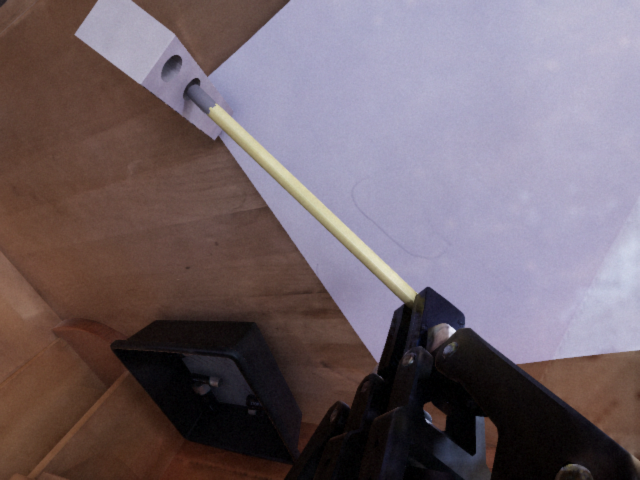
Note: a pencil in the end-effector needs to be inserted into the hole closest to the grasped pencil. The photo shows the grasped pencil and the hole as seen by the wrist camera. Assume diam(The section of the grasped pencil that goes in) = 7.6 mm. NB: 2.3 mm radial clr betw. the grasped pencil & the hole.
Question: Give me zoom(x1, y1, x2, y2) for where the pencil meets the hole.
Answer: zoom(160, 60, 260, 160)
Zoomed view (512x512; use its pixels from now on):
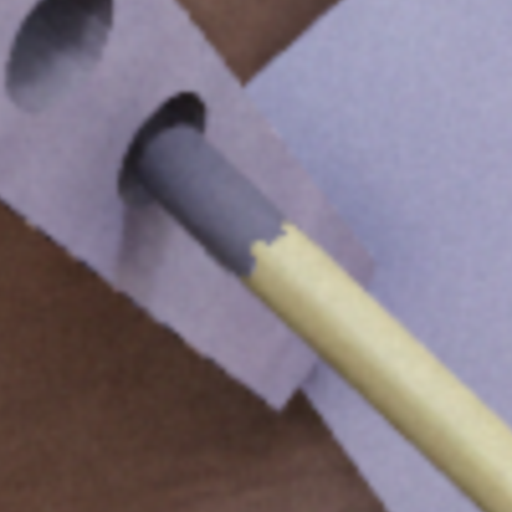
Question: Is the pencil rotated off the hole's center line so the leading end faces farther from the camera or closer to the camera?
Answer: farther
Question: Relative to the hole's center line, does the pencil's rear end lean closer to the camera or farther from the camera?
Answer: closer
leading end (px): [165, 155]
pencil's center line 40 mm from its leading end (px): [472, 447]
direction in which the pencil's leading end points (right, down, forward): [-0.72, -0.69, 0.08]
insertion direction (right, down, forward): [-0.80, -0.60, -0.06]
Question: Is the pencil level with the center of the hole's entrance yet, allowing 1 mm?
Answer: yes
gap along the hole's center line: 1 mm
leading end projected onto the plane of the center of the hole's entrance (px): [159, 151]
